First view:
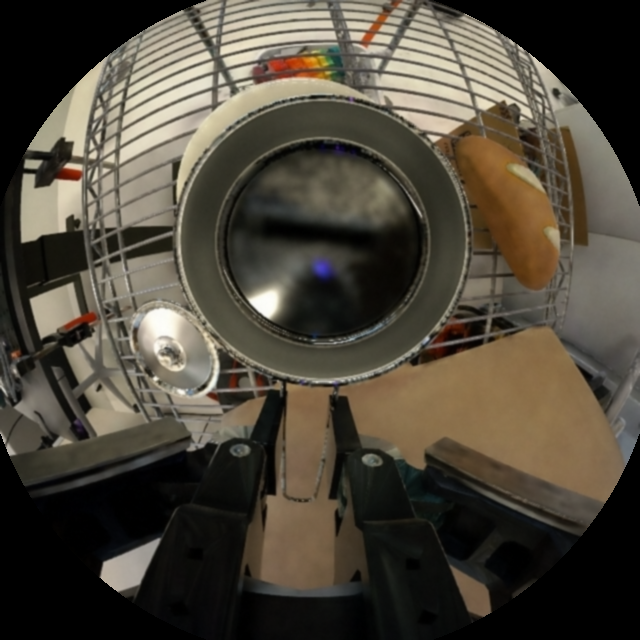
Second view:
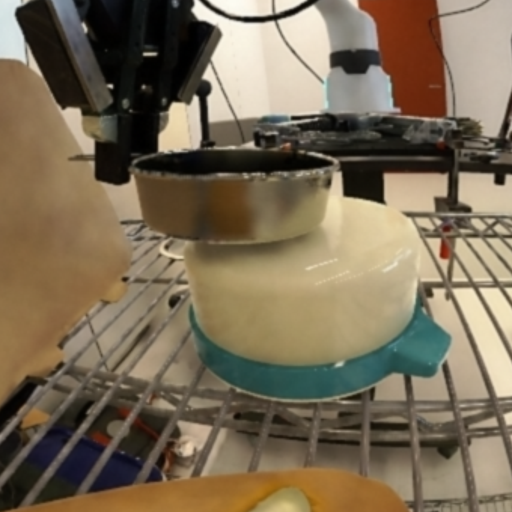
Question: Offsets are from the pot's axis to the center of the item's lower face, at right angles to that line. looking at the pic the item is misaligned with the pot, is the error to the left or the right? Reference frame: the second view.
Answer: to the left
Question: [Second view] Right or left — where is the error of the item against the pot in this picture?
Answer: Left
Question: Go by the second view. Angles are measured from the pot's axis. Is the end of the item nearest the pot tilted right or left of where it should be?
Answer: left
